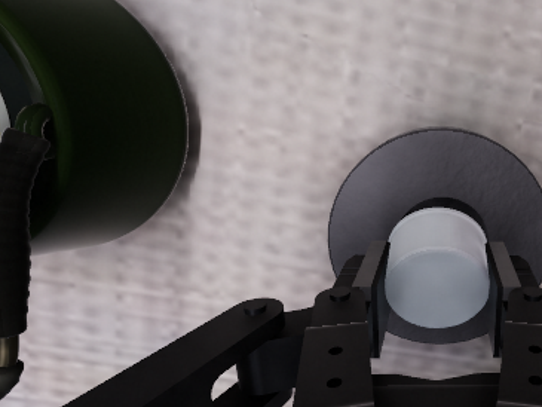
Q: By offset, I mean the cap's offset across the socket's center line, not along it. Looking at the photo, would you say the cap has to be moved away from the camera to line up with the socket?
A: Yes
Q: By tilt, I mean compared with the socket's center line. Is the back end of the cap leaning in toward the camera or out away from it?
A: away
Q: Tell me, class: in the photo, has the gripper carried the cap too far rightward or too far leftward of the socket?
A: It has carried it too far leftward.
